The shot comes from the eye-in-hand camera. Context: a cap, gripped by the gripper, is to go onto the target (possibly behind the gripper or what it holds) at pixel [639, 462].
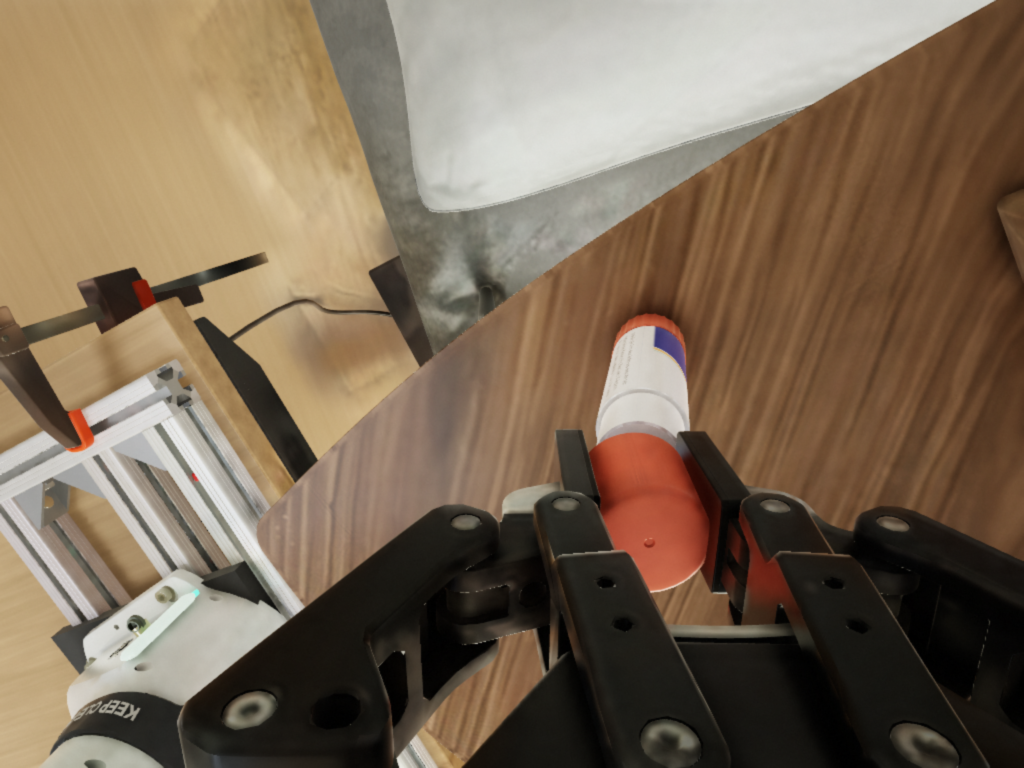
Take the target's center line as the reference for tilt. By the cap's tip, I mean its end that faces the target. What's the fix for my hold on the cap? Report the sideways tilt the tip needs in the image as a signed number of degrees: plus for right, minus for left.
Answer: 11°

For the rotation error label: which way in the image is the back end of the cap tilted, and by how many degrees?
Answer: Right, 11°

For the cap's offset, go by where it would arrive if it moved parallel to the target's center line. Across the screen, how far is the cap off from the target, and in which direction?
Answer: 1.5 mm to the left

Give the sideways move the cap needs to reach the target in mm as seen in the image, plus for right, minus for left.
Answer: +1.5 mm

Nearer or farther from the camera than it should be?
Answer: farther

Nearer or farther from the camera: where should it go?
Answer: nearer
